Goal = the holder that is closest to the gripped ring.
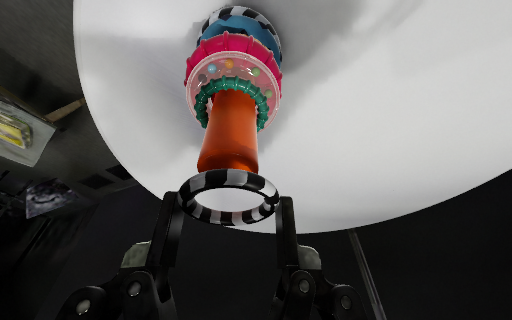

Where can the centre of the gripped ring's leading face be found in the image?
[230, 194]
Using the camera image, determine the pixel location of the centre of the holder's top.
[227, 173]
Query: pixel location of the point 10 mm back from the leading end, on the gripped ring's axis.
[229, 209]
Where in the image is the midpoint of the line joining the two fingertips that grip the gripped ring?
[230, 191]
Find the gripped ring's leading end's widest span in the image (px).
93
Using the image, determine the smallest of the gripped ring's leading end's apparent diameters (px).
47
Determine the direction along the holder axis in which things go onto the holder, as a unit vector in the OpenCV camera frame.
[-0.02, -0.76, 0.65]
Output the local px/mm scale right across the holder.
1.5
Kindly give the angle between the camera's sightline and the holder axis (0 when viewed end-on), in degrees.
54
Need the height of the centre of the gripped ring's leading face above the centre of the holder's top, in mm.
13
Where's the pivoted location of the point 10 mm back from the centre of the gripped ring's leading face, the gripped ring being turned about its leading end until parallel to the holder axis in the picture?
[229, 209]
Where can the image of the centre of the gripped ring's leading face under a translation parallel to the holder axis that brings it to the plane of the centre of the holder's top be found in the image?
[232, 177]
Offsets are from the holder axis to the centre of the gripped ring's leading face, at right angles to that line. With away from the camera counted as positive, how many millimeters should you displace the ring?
-4 mm
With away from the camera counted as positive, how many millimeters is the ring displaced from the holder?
4 mm
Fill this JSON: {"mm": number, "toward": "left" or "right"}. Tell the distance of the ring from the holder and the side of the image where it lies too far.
{"mm": 3, "toward": "right"}
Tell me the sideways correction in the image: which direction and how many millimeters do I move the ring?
Left, 3 mm
